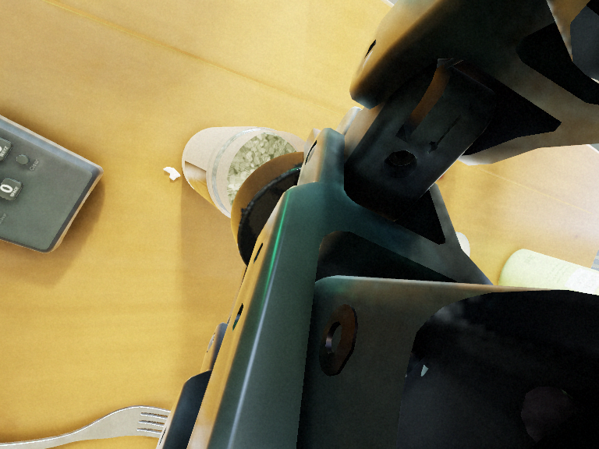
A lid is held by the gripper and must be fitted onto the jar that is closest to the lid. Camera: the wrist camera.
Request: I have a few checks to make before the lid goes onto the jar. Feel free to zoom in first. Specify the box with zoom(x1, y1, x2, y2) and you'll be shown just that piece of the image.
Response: zoom(190, 110, 430, 350)
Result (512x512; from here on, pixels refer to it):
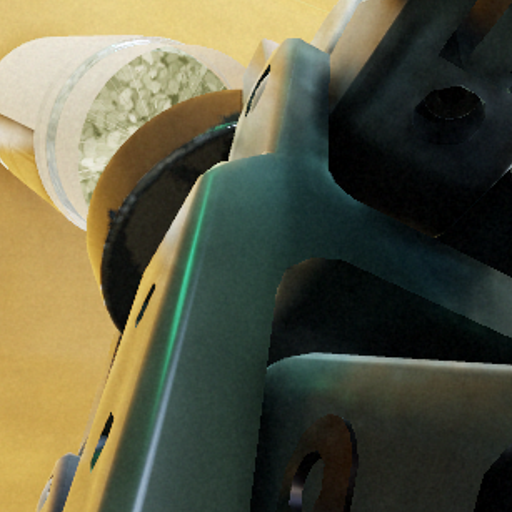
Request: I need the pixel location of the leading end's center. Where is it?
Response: [224, 220]
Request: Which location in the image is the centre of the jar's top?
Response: [160, 150]
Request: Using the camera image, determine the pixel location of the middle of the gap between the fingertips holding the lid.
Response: [238, 212]
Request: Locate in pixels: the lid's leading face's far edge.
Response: [322, 259]
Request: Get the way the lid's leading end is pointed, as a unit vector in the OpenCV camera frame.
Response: [-0.34, -0.52, 0.78]
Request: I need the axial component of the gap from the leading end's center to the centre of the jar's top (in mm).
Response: 26
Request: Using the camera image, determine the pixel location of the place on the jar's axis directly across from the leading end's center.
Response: [222, 171]
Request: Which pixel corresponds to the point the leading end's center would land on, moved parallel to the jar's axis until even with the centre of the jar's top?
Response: [163, 191]
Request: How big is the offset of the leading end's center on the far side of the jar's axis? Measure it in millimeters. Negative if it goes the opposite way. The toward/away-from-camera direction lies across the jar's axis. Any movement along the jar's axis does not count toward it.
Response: 4
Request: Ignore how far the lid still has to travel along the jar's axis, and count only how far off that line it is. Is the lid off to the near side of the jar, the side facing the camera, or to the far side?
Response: far
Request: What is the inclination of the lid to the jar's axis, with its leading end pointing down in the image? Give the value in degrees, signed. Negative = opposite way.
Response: -17.7
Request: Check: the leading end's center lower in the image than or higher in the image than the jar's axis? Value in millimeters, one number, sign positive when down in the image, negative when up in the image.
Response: 7
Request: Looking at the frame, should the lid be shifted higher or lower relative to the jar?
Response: Higher
